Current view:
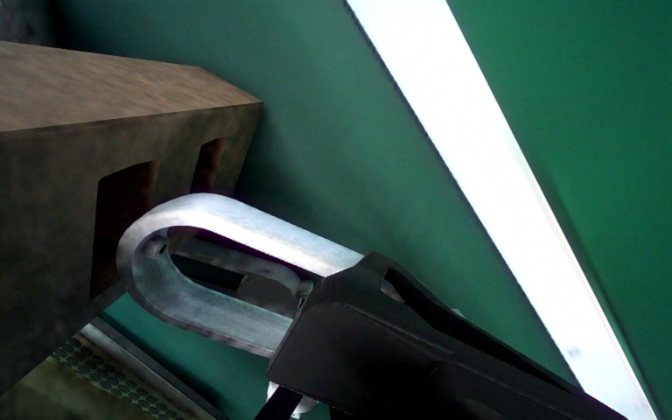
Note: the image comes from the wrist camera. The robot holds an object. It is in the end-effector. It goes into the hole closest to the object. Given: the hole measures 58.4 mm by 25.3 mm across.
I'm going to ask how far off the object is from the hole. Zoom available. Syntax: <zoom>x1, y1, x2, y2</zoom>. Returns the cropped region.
<zoom>50, 20, 410, 380</zoom>
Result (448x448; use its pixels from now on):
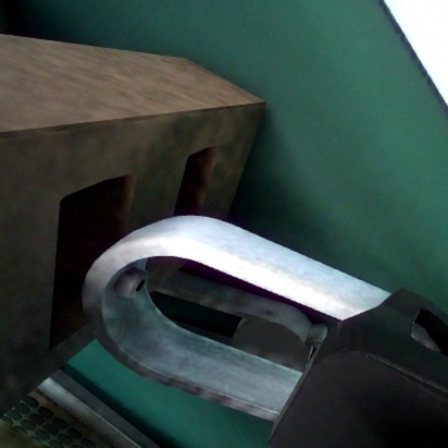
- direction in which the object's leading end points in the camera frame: [-0.89, -0.41, -0.18]
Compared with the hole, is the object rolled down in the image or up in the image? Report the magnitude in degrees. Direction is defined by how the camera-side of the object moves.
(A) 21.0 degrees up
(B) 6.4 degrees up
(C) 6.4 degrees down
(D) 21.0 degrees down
B
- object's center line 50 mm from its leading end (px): [259, 327]
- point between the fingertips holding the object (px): [377, 354]
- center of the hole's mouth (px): [92, 262]
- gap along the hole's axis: 4.4 mm
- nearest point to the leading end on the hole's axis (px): [106, 268]
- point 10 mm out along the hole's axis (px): [123, 276]
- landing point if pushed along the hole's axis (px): [89, 261]
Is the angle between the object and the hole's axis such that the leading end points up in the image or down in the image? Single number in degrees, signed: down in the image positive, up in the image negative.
+4.1
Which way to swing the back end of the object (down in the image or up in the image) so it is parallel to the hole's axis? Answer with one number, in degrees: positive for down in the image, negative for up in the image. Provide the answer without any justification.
+4.1
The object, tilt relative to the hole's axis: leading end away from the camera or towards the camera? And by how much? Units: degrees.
towards, 3.8 degrees
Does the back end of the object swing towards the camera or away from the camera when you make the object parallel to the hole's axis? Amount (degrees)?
towards, 3.8 degrees
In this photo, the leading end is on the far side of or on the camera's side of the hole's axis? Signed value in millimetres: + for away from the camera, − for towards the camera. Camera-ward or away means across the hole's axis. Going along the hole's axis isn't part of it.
-1.9
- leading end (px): [103, 267]
